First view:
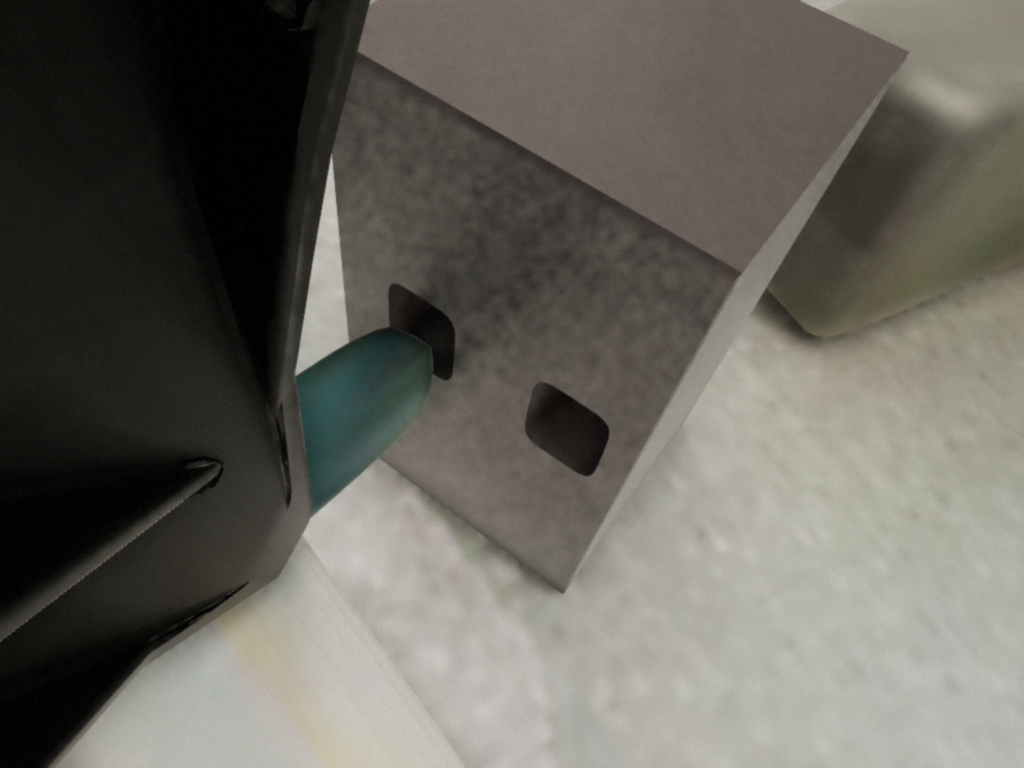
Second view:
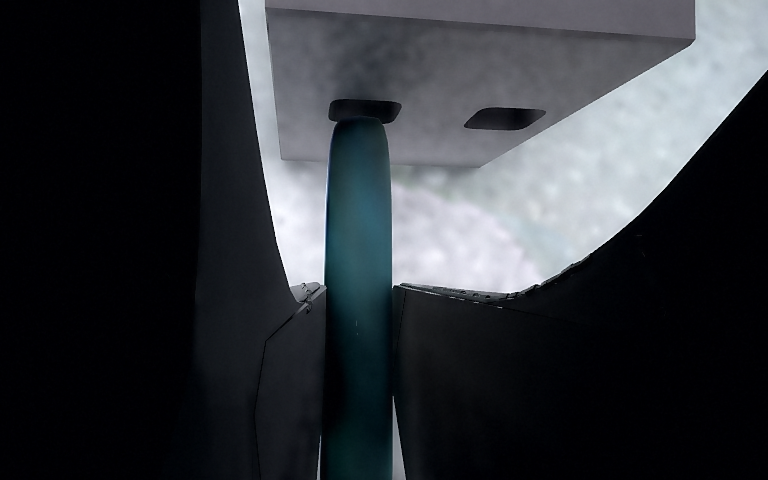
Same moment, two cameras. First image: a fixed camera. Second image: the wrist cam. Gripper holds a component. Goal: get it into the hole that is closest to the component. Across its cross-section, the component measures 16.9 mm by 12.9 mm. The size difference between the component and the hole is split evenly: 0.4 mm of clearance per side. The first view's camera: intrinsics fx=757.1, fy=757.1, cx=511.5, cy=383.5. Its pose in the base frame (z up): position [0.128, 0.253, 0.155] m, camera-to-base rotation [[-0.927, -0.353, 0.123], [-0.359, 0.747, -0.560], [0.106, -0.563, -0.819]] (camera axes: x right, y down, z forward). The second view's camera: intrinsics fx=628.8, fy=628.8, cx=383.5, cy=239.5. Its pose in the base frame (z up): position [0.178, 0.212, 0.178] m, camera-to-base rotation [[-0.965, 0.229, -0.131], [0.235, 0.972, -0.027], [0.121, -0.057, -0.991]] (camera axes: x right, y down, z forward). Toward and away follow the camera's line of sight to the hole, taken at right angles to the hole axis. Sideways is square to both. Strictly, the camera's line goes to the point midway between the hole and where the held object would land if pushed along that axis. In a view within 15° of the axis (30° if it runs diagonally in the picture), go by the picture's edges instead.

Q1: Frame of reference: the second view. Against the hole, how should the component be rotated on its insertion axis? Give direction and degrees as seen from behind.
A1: Clockwise 7°

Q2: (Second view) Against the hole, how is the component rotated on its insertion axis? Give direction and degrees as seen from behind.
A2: Anticlockwise 7°

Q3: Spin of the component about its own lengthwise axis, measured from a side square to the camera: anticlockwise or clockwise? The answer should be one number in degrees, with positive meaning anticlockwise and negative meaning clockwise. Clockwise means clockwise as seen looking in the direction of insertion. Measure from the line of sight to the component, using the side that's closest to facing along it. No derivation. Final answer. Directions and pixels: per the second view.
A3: 1

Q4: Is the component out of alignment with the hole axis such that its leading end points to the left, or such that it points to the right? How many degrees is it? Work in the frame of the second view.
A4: 0°

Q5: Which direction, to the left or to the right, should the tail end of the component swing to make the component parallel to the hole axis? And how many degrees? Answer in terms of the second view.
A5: 0°

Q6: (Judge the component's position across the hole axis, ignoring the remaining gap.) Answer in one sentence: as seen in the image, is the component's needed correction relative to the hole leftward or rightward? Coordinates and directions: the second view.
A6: Its needed correction is rightward.

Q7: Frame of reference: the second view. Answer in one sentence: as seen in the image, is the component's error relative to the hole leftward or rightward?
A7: Its error is leftward.

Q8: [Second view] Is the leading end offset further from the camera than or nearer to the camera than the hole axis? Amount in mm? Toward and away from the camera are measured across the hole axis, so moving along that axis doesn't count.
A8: Further, 6 mm

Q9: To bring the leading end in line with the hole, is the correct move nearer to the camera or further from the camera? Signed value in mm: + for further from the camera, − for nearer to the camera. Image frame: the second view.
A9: -6

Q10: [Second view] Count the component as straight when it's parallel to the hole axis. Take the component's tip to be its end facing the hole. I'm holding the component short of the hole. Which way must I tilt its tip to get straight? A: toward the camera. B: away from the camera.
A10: A

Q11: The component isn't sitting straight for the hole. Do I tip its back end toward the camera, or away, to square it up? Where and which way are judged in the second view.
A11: Away

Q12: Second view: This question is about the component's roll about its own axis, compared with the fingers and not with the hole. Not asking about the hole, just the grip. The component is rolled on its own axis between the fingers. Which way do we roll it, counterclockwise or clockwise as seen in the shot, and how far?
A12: Clockwise, 4°
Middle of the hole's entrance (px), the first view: (421,333)
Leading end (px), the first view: (417,357)
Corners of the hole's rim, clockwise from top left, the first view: (388,276), (457,322), (451,386), (389,344)
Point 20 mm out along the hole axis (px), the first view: (335,414)
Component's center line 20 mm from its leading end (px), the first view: (333,423)
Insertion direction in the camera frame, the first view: [0.58, -0.63, 0.51]
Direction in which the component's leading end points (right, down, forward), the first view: [0.56, -0.52, 0.64]
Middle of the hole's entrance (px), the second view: (363,112)
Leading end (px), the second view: (360,122)
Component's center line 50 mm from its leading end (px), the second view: (357,371)
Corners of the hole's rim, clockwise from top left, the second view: (331,97), (406,102), (391,124), (326,121)
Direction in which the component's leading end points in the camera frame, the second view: [0.00, -0.97, 0.23]
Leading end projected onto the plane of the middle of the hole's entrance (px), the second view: (360,119)
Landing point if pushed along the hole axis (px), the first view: (420,355)
